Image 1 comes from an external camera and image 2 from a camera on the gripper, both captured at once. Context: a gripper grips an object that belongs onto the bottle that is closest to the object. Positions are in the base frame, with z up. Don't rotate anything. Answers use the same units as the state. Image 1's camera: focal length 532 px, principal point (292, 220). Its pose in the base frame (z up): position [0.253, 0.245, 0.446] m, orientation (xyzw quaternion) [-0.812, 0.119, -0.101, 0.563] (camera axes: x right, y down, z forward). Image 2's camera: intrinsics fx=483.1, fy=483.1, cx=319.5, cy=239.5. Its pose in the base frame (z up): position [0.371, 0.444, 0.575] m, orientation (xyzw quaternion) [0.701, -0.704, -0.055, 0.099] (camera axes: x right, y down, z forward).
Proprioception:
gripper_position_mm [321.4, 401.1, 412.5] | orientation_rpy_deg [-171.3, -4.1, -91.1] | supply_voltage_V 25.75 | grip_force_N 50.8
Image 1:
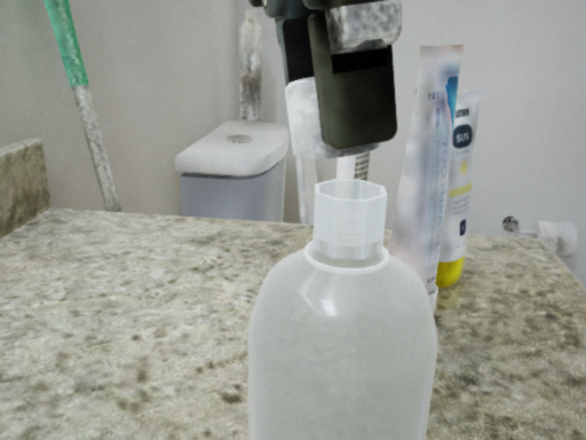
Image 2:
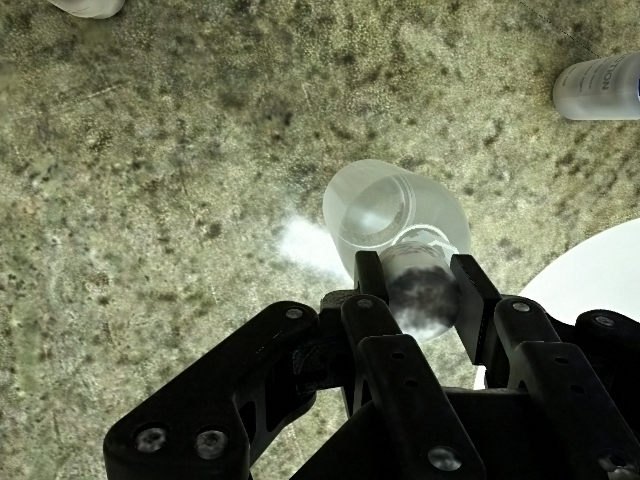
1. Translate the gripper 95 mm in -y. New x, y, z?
[321.4, 306.1, 412.5]
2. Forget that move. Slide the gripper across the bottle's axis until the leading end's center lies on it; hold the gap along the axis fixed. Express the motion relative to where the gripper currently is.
[-0.1, -12.5, 0.0]
